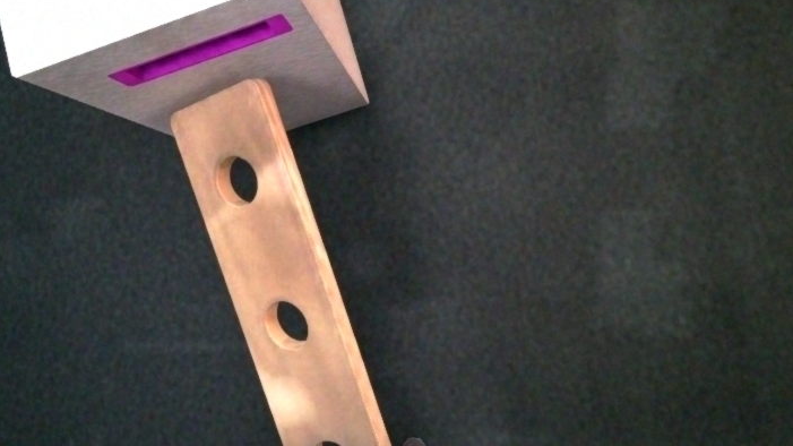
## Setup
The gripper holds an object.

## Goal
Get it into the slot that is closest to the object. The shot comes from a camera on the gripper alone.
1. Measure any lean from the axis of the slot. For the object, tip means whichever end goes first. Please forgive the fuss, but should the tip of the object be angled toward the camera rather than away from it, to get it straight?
No
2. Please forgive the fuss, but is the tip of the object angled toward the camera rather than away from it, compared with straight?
Yes
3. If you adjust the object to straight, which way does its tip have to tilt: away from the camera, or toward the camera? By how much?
Away from the camera, 9 degrees
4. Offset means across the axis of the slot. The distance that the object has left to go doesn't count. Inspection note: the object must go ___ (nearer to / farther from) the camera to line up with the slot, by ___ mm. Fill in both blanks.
Nearer to, 20 mm
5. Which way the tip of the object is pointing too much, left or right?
It points too much to the left.
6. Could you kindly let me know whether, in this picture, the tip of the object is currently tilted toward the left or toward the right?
The tip is tilted toward the left.
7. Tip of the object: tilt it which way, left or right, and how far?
4° to the right
